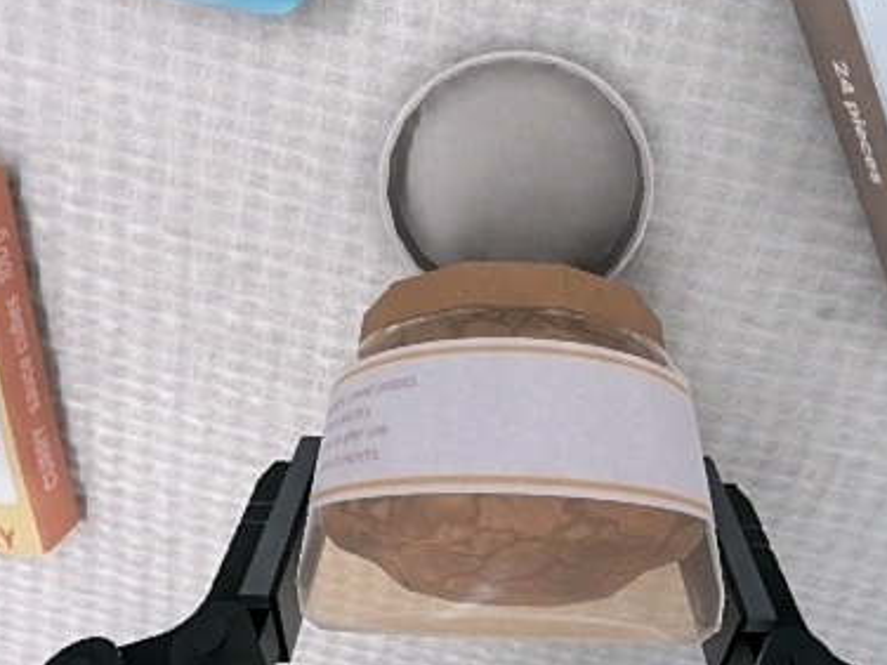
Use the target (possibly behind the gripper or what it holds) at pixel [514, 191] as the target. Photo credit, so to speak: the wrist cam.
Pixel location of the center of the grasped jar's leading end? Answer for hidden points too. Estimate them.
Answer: (510, 335)
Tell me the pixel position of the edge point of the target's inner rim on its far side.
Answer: (508, 310)
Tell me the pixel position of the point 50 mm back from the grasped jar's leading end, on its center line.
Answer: (507, 557)
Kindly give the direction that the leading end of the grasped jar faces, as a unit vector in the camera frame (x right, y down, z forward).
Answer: [0.03, -0.81, 0.59]
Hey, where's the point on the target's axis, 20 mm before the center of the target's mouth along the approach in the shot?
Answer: (513, 208)
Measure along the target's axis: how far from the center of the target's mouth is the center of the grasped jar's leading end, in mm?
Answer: Hard to tell from nearly end-on: roughly 29 to 47 mm. A look from the side would help.
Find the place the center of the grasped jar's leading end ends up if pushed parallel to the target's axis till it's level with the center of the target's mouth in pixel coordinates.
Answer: (512, 288)
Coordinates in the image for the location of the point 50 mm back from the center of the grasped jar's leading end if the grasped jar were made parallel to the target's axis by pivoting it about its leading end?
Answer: (505, 467)
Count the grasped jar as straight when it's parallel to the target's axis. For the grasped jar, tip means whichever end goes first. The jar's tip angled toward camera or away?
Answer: toward
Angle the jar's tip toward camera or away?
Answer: away
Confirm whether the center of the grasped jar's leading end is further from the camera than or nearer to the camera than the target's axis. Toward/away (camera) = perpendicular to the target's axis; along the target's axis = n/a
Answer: Further
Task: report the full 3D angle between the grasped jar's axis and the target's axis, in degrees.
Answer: 39°
